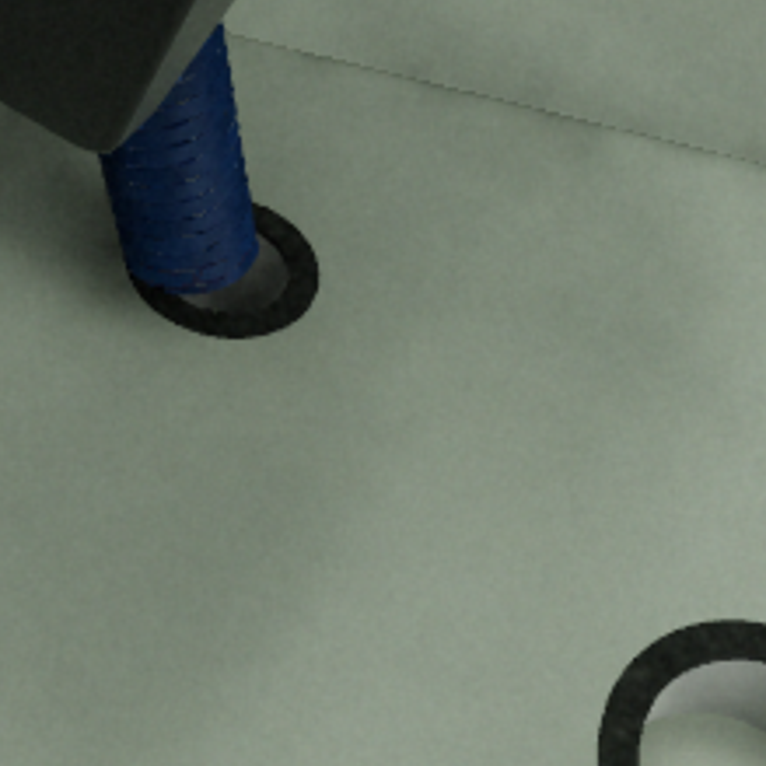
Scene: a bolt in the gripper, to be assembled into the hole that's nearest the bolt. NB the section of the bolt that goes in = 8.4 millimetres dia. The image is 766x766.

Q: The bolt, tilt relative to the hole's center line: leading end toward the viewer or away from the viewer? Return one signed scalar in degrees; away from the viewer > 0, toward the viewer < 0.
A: -3
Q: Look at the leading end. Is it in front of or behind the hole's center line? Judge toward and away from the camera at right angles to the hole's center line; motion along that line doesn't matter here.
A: in front
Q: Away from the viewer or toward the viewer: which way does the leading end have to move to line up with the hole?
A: away
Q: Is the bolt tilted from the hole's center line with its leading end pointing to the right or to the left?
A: right
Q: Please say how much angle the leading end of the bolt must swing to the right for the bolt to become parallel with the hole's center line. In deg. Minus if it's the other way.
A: -16
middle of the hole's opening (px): (224, 263)
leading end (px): (192, 252)
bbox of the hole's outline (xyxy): [158, 215, 288, 313]
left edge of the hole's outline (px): (158, 250)
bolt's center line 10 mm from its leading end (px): (164, 124)
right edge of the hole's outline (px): (289, 276)
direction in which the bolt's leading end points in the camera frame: [-0.01, 0.65, 0.76]
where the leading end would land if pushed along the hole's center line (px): (181, 315)
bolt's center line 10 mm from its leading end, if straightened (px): (212, 135)
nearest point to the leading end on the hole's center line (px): (237, 200)
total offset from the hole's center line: 5.6 mm
